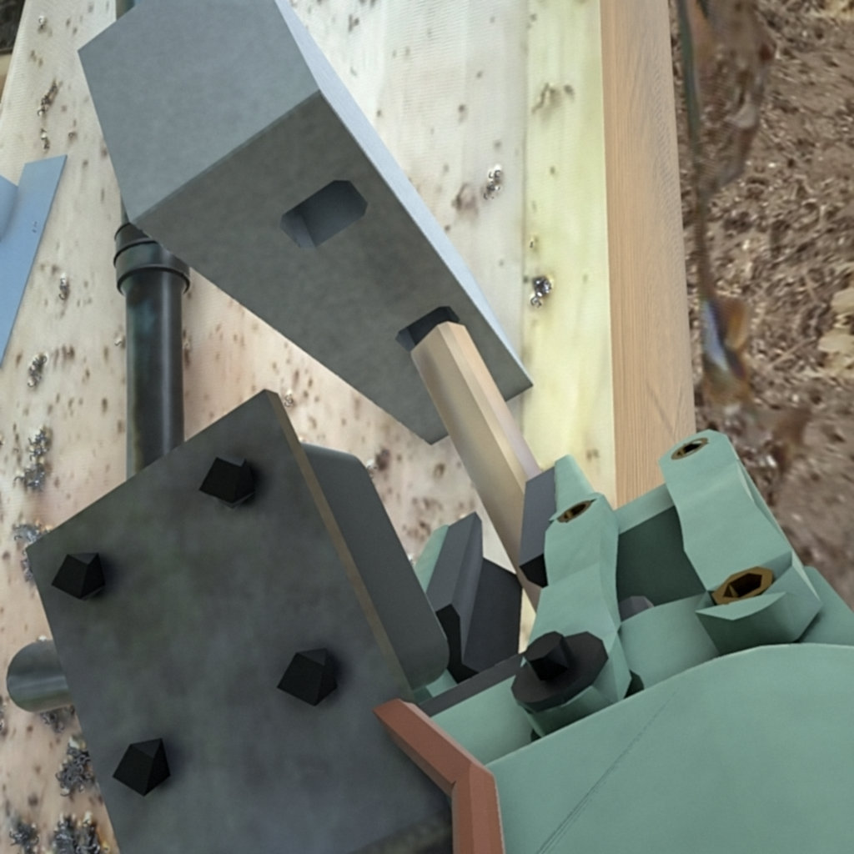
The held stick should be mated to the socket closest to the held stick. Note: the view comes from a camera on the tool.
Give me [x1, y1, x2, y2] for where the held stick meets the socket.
[300, 200, 570, 470]
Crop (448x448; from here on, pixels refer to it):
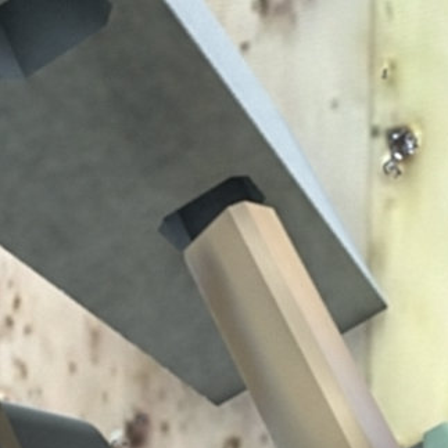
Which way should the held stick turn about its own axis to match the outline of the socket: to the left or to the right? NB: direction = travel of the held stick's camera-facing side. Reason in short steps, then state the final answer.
Across its leading end, its midline runs from (199, 263) to (258, 205)
Matched to the socket, that would run from (189, 258) to (268, 210)
So it's rolled about 23° to the left
Answer: right
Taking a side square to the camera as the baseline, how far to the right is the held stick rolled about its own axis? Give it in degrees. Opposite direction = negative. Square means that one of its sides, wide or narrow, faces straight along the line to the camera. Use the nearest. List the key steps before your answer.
Across its leading end, its midline runs from (199, 263) to (258, 205)
Square to the camera, that would run from (187, 255) to (269, 213)
So it's rolled about 32° to the left
Answer: -32
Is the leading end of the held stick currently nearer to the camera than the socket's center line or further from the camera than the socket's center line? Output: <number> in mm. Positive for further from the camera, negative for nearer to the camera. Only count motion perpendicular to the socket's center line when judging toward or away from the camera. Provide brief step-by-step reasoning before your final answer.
Leading end at (228, 234), socket at (212, 213)
Gap along the axis ≈ 7.2 mm
Pushed straight in, it lands at (211, 200)
Its miss has a component of 11.8 px nearer to the camera
Scale that way ≈ 3.22 px/mm
Offset = 11.8 / 3.22 = 3.7 mm
Answer: -3.7
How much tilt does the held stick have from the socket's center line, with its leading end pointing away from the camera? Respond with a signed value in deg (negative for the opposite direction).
0
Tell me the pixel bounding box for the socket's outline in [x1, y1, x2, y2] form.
[151, 168, 270, 255]
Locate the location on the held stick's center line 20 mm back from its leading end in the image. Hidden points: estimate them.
(279, 333)
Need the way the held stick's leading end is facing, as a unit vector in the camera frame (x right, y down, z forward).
[-0.39, -0.82, 0.42]
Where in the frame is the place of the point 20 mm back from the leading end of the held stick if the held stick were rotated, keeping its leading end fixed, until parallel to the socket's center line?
(278, 333)
